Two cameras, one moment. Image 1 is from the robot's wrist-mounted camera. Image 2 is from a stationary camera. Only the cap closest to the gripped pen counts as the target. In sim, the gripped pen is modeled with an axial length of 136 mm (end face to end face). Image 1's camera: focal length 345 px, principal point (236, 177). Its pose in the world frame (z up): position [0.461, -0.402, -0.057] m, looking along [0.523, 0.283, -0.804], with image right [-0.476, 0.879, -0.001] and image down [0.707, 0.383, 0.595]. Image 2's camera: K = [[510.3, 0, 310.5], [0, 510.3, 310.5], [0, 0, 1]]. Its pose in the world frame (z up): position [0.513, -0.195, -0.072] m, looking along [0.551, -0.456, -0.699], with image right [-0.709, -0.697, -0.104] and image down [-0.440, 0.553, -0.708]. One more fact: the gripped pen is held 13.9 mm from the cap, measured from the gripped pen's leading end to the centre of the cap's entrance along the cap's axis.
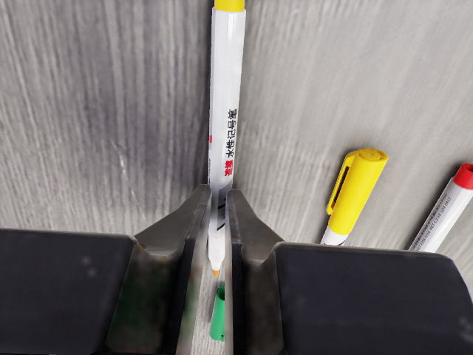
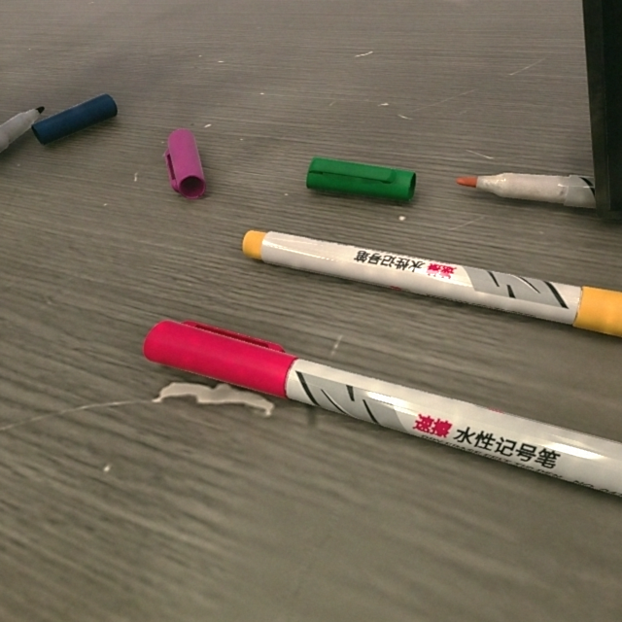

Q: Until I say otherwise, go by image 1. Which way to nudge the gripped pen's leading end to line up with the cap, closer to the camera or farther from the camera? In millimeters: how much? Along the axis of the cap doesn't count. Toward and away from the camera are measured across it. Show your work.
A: Image 1: leading end at (215, 276), cap at (226, 292)
Image 2: leading end at (456, 180), cap at (412, 186)
Let g be the gap along the axis, d the offset away from image 1's camera, and s the offset to the right in image 1
s ≈ -7.2 mm
In image 1 it looks 7.1 mm out along the axis: 0.59 g + 0.81 d + 0.02 s = 7.1
In image 2 it looks 14.9 mm out along the axis: 0.98 g + 0.09 d - 0.19 s = 14.9
Solving: g = 13.9 mm, d = -1.2 mm
Final answer: Farther, 1.2 mm
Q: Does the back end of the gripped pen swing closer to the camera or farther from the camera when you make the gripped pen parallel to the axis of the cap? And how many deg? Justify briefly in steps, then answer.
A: If it were straight, the gripped pen would be seen about 38° from end-on
It's seen about 37° from end-on
Its back end leans 38 - 37 = 1° closer to the camera, so its leading end points farther from the camera
Final answer: Farther, 1 deg
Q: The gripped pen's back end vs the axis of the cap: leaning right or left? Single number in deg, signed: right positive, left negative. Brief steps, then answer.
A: Leading end at (215, 276)
50 mm back along its center line: (219, 204)
If it were straight, that would be at (226, 204)
The difference has a component of 7.0 px left
At about 2.27 px/mm, that's 7.0 / 2.27 = 3.1 mm
Its back end leans asin(3.1 / 50) = 4° that way, so its leading end points right
Final answer: -4
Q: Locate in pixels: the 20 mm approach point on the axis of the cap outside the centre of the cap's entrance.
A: (230, 269)
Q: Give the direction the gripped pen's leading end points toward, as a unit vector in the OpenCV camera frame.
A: [-0.07, 0.80, 0.60]
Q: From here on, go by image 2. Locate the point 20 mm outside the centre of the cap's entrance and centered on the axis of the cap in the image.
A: (469, 194)
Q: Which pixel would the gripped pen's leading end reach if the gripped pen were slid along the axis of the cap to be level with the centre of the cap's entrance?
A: (417, 175)
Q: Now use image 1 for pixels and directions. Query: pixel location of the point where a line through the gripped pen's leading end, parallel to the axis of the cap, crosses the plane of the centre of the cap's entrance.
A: (213, 292)
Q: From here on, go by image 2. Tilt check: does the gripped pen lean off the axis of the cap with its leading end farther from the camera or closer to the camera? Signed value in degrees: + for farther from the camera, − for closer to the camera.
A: -3
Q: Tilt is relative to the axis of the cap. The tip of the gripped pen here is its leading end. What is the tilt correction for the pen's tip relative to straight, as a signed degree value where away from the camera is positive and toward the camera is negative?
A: +3°
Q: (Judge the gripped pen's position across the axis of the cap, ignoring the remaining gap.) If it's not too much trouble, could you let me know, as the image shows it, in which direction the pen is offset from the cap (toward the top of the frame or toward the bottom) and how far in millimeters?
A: Toward the top of the frame, 4.1 mm
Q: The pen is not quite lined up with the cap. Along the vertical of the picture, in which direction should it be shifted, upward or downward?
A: Downward
